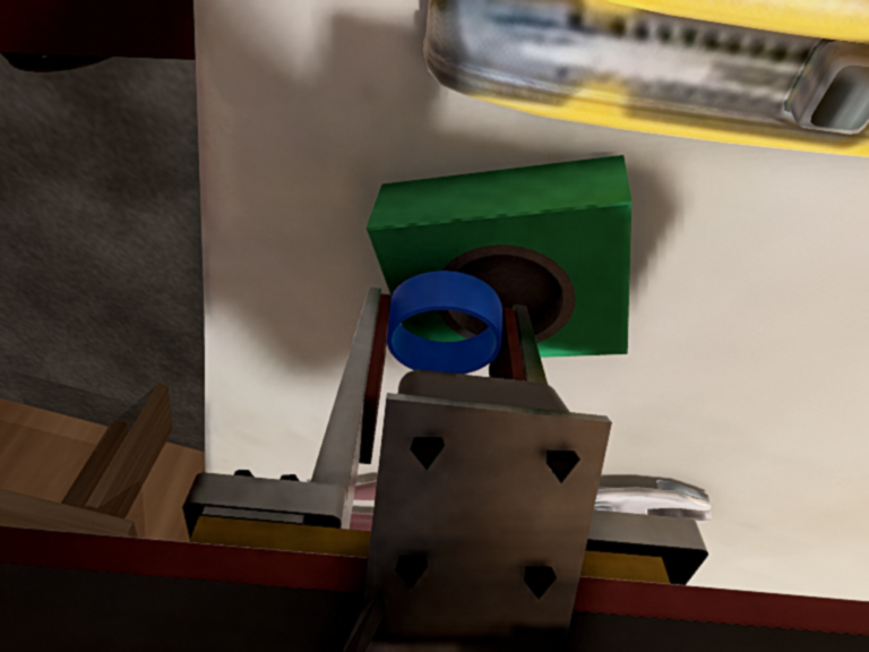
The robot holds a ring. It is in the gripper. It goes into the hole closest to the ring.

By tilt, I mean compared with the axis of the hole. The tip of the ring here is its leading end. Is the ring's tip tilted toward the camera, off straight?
Yes.
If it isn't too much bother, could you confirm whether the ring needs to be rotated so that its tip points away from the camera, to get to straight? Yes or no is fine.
Yes
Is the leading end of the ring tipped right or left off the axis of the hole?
Left
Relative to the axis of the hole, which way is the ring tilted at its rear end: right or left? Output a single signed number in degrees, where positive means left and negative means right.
-6
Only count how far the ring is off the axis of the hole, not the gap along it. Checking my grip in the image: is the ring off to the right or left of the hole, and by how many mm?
Left, 16.6 mm
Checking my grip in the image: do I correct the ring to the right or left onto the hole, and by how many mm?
Right, 16.6 mm
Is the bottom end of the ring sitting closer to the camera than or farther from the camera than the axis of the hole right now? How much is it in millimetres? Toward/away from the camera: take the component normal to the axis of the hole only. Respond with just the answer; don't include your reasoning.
1.1 mm closer
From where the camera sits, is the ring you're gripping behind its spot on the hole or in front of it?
In front
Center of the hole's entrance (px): [503, 300]
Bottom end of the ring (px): [444, 310]
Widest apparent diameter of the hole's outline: 119 px
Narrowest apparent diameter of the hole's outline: 85 px
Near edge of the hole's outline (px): [511, 255]
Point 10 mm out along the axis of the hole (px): [501, 324]
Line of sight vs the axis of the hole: 44 degrees
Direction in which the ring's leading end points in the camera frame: [0.04, -0.77, 0.63]
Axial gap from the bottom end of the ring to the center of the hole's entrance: 8.2 mm
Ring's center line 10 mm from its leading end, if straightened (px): [440, 335]
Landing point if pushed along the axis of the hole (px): [448, 291]
